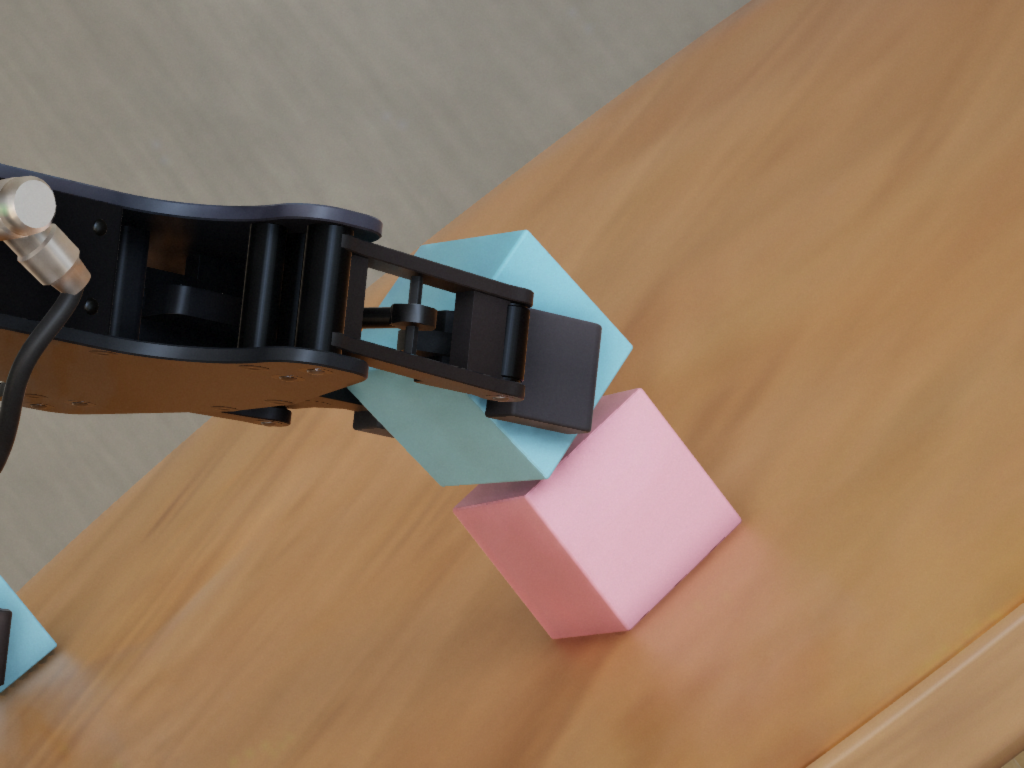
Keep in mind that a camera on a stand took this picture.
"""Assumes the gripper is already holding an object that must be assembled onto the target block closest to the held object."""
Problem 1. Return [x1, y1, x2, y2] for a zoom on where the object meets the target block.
[360, 190, 780, 610]
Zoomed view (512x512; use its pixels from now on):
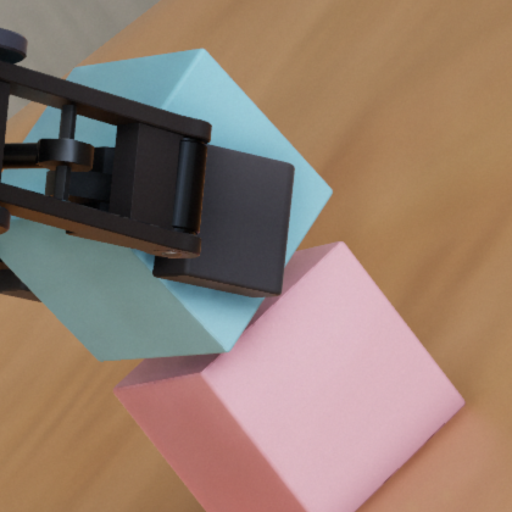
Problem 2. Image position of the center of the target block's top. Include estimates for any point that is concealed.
(225, 315)
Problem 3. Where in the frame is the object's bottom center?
(216, 278)
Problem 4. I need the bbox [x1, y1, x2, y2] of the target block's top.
[107, 237, 344, 390]
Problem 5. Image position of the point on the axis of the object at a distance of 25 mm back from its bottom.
(106, 159)
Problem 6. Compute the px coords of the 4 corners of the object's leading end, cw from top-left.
(203, 205), (336, 191), (230, 354), (98, 363)
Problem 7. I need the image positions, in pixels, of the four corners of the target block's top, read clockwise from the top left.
(107, 390), (248, 259), (344, 237), (199, 373)
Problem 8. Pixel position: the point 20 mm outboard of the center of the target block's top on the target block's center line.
(140, 205)
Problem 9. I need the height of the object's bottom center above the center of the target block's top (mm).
6.4 mm
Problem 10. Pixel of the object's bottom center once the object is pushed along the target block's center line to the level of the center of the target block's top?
(243, 313)
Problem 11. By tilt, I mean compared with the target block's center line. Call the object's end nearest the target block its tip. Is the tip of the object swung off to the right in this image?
Yes.
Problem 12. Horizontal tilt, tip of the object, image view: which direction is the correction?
Left
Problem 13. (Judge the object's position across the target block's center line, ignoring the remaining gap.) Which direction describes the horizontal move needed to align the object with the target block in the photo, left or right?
Left
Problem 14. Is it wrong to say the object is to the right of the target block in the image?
No
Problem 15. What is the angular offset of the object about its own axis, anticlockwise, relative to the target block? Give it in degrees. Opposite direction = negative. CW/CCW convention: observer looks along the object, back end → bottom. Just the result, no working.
7
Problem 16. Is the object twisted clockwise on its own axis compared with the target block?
No
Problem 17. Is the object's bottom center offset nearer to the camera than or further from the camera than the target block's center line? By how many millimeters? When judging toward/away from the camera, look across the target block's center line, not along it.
Nearer, 6.6 mm
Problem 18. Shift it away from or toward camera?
Away
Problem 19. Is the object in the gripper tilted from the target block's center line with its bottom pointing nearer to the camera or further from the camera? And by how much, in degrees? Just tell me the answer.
Further, 14°
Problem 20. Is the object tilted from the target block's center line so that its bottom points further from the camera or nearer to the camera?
Further
